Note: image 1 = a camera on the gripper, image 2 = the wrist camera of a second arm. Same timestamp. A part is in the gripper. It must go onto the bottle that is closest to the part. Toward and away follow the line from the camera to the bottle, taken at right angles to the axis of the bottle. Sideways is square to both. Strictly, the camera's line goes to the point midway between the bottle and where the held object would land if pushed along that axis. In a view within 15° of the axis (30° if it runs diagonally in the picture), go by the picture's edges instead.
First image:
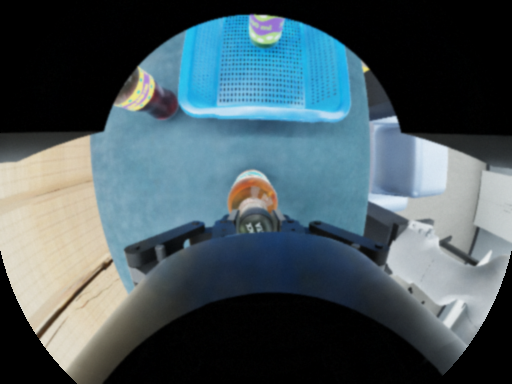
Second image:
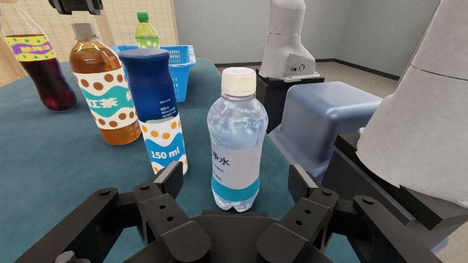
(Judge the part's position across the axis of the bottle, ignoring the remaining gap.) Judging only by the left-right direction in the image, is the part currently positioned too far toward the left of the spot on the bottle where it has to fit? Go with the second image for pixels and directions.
No

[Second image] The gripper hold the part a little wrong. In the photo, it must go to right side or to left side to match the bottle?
Left side

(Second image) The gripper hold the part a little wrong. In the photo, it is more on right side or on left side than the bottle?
Right side
